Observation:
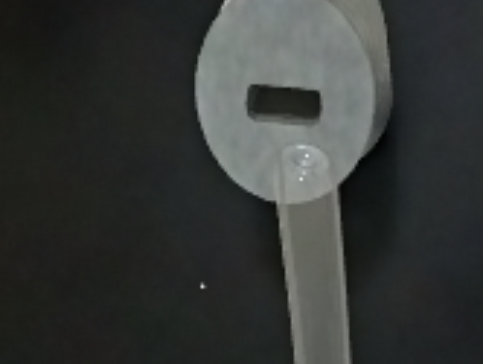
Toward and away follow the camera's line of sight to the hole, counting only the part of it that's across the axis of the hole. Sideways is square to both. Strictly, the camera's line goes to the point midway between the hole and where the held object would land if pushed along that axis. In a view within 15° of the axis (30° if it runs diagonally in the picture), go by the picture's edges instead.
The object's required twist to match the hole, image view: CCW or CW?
CCW
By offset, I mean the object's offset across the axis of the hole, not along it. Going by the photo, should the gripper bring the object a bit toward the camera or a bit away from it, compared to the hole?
A bit toward the camera, 3.5 mm.
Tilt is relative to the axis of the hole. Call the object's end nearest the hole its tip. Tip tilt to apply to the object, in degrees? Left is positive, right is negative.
-15°
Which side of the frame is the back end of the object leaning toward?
Right
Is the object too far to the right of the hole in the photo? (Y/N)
Y
